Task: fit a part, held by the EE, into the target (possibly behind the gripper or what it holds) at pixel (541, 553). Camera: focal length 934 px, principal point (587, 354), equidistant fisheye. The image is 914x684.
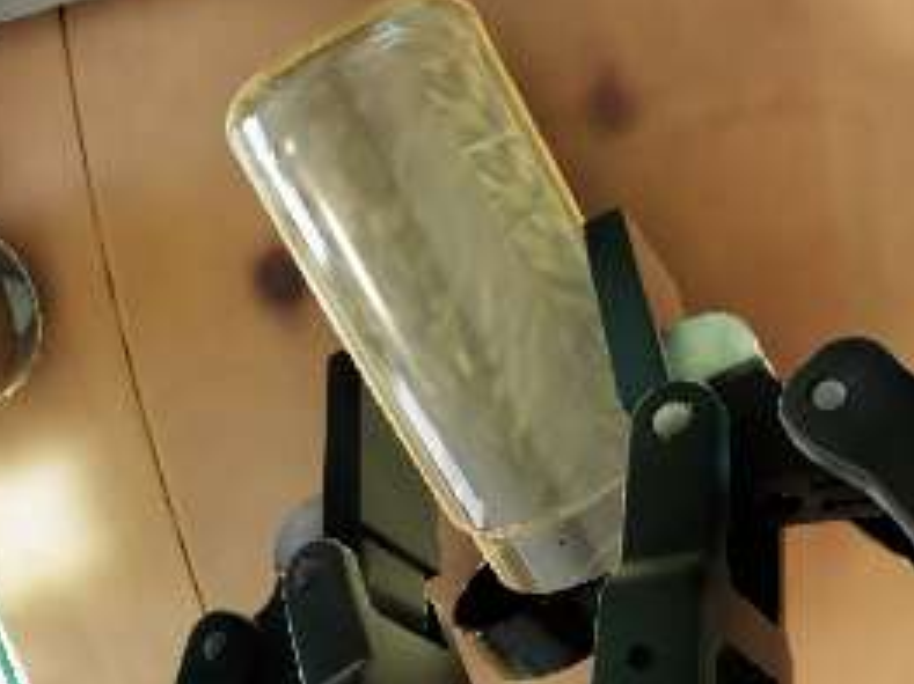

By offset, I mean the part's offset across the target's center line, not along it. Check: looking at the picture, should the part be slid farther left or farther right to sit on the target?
Farther left

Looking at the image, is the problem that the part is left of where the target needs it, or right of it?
It's right of it.

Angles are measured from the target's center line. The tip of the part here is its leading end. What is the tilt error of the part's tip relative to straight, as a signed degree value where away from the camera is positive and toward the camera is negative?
+6°

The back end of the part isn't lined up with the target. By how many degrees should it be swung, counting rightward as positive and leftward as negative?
-6°

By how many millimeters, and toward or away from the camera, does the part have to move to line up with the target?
16.9 mm away from the camera.

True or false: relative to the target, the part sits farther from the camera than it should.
False

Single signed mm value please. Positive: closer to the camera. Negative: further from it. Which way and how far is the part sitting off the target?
16.9
